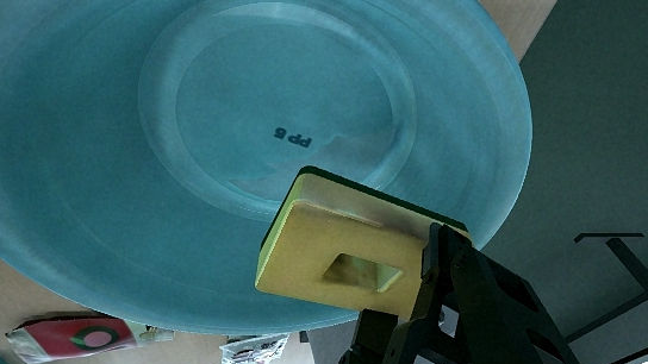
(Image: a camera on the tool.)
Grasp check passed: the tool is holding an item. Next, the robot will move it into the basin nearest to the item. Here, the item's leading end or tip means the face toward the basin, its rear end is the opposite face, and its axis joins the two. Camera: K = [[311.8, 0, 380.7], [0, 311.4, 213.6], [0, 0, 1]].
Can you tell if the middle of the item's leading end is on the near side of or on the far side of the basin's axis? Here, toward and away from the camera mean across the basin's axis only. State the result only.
Far side

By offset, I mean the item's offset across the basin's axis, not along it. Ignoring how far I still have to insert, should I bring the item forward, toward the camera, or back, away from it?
I should bring it forward.

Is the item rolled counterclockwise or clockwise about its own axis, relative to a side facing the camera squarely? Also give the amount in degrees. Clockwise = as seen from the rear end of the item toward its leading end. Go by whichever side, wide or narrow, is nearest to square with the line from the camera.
32° clockwise

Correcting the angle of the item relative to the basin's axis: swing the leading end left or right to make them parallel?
Left

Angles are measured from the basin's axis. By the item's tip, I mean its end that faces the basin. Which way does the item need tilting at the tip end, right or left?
Left

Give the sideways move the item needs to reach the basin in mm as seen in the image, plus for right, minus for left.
-33 mm

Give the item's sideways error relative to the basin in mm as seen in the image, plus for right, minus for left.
+33 mm

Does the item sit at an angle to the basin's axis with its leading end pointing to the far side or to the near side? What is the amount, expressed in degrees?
5° to the far side

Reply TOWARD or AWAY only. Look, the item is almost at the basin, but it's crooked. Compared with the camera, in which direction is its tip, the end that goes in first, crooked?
AWAY

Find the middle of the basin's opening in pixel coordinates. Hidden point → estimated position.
[301, 220]

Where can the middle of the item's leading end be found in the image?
[365, 235]

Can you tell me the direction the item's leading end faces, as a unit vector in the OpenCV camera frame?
[-0.10, -0.69, 0.71]

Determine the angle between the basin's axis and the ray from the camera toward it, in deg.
49

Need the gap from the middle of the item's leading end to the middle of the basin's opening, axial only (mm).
9

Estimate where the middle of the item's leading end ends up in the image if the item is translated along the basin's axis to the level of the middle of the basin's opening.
[362, 223]
